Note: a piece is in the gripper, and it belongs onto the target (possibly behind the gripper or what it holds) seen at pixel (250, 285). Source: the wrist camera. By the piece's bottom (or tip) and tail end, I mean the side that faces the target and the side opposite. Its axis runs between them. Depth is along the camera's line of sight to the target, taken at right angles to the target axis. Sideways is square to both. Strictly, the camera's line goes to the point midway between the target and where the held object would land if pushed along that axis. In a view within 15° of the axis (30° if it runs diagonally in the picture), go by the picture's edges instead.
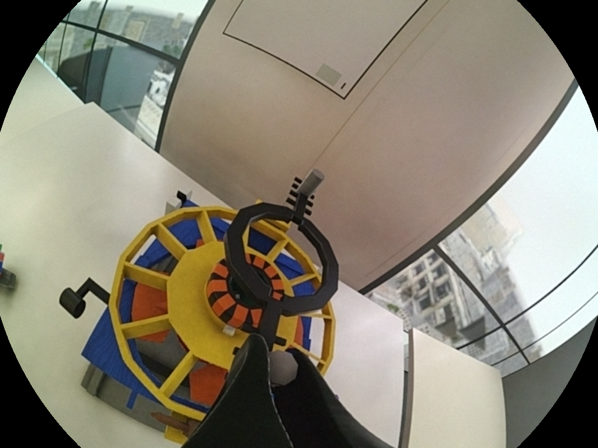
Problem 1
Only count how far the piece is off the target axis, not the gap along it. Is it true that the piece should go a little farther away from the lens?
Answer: No
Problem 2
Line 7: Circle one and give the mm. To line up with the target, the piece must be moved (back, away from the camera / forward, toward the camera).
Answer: Forward, toward the camera, 12.8 mm
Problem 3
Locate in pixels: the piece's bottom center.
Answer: x=283, y=256
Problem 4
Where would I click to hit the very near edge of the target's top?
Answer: x=226, y=311
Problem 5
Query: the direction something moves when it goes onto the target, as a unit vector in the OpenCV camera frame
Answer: [-0.52, 0.61, 0.59]
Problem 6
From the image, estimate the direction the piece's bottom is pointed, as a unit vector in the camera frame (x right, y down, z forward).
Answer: [-0.53, 0.61, 0.59]
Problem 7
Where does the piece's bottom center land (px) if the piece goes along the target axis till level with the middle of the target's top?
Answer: x=263, y=279
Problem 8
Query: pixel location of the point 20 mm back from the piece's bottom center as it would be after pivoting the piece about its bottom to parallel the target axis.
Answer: x=298, y=240
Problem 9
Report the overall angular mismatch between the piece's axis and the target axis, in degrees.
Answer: 0
